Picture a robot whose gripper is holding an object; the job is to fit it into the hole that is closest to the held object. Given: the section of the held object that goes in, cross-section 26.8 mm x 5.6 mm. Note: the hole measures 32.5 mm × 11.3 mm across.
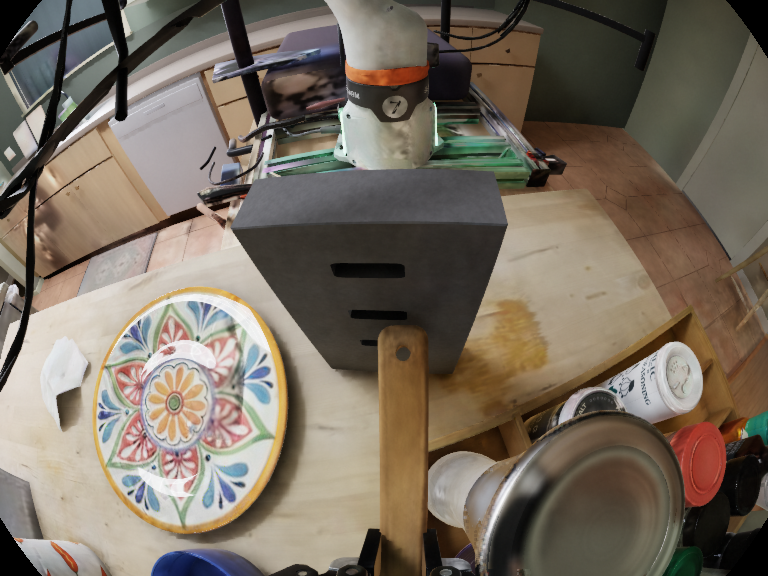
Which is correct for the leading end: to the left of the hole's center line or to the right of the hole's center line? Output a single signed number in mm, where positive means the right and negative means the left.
14.2
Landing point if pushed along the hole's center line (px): [403, 316]
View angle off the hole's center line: 63 degrees
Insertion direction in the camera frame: [0.07, -0.85, 0.52]
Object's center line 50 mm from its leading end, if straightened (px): [397, 419]
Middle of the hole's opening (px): [377, 315]
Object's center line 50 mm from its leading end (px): [403, 420]
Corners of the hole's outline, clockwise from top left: [347, 309], [406, 311], [407, 320], [351, 318]
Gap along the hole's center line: 6.4 mm
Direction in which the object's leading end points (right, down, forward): [0.01, -0.91, 0.41]
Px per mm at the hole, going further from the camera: 0.8
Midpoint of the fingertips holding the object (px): [401, 543]
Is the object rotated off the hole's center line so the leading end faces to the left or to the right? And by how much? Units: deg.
Left, 4 degrees
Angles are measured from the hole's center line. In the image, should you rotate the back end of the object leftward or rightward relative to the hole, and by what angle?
Leftward, 4°
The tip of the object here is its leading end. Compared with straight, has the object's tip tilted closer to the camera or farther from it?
Closer to the camera.
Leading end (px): [402, 326]
